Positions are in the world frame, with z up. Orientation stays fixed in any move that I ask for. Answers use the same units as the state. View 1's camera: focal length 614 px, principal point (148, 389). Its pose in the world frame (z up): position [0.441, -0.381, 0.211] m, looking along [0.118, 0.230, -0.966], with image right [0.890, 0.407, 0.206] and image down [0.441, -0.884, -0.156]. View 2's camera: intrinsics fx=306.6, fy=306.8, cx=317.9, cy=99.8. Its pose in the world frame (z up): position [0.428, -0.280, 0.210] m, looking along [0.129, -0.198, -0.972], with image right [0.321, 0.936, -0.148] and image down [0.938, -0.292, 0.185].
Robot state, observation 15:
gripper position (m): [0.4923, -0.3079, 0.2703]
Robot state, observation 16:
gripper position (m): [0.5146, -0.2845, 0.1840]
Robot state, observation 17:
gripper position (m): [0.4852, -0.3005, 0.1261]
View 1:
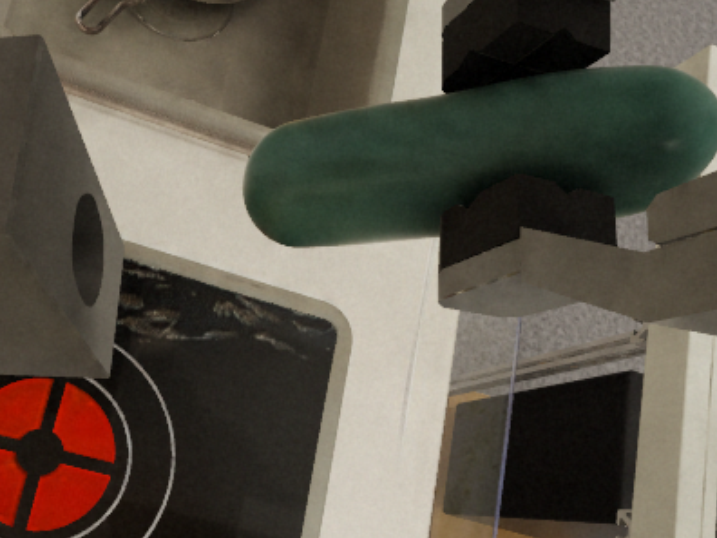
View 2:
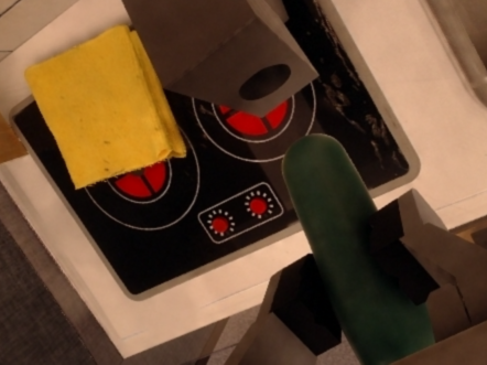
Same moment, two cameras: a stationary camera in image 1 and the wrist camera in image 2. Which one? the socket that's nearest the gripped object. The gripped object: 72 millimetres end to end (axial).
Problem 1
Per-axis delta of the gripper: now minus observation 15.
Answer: [-0.0071, 0.0074, -0.1442]
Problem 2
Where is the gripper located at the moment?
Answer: [0.4852, -0.3005, 0.1261]
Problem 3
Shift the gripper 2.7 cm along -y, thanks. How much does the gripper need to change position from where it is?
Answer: [0.0000, -0.0270, 0.0000]
